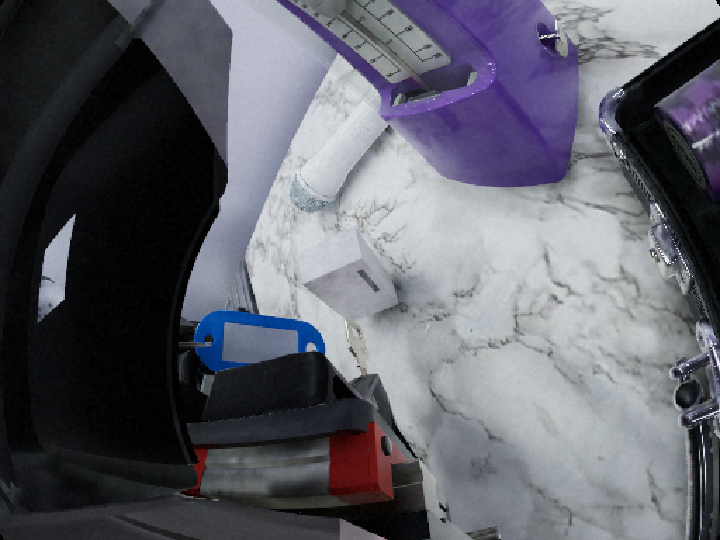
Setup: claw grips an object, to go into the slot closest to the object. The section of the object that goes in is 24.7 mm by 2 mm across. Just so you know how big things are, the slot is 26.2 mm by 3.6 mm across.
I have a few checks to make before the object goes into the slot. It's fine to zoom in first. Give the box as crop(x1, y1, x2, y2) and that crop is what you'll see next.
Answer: crop(260, 230, 440, 410)
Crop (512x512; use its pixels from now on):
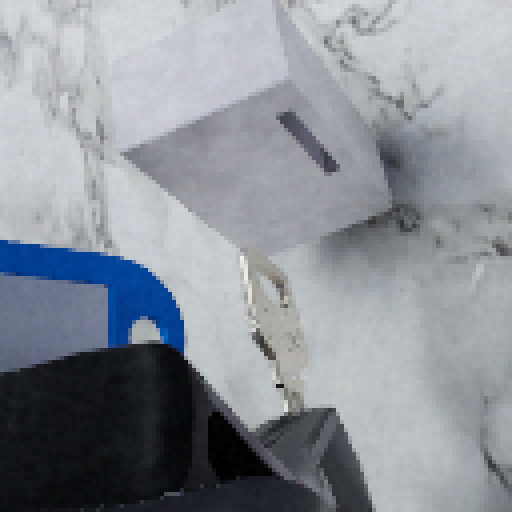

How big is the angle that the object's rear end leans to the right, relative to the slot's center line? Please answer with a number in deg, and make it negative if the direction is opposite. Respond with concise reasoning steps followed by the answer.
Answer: Leading end at [262, 259]
30 mm back along its center line: [295, 410]
If it were straight, that would be at [292, 407]
The difference has a component of 2.2 px to the right
At about 5.72 px/mm, that's 2.2 / 5.72 = 0.4 mm
Its rear end leans asin(0.4 / 30) = 1° that way, so its leading end points to the left
=> +1

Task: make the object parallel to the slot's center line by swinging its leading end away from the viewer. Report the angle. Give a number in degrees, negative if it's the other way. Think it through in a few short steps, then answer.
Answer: If it were straight, the object would be seen about 63° from end-on
It's seen about 67° from end-on
Its rear end leans 67 - 63 = 4° away from the viewer, so its leading end points toward the viewer
=> +4

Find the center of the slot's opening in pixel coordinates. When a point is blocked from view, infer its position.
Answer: [310, 144]

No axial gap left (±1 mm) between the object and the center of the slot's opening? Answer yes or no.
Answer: No

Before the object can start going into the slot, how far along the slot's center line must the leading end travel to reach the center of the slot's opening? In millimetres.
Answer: 22.6 mm

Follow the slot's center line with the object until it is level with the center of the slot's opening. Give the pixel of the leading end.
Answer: [244, 161]

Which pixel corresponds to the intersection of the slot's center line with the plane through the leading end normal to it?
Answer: [333, 240]
